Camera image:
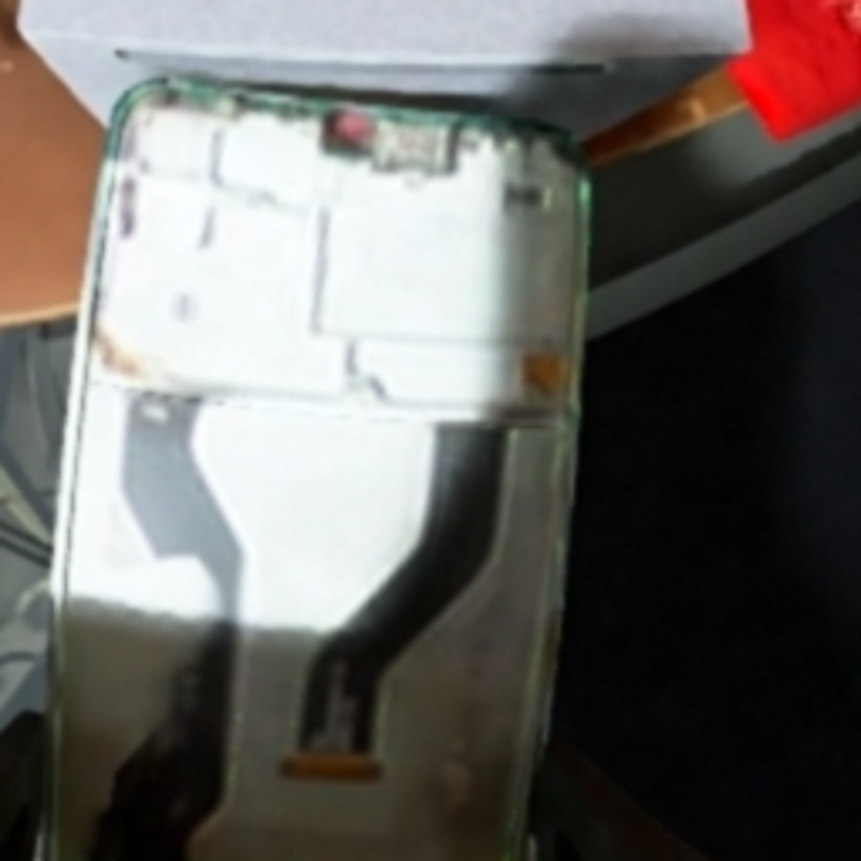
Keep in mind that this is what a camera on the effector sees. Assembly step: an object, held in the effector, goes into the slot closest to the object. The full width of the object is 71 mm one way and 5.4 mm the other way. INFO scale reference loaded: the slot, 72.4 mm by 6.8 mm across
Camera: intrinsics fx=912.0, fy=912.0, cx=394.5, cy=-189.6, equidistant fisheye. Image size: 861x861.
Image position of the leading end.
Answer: (356, 105)
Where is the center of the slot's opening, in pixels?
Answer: (371, 68)
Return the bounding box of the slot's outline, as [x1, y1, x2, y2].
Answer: [114, 49, 620, 74]
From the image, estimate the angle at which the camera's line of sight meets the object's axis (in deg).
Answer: 79°
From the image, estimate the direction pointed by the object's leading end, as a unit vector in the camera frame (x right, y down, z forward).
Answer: [0.08, -0.86, 0.50]
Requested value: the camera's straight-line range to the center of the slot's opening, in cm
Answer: 13.1 cm
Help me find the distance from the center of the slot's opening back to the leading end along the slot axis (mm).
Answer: 4.0 mm
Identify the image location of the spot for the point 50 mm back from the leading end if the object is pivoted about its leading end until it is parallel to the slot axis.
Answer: (357, 442)
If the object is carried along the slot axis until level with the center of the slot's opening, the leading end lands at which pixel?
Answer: (356, 79)
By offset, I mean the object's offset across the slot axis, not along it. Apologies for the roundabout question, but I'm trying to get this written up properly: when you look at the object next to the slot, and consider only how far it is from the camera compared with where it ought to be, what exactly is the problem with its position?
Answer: It's too far from the camera
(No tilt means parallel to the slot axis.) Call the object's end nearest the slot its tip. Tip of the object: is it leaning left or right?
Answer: Right.
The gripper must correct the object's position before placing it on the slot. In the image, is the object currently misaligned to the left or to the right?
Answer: To the left
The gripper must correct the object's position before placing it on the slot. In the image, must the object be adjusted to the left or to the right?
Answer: To the right
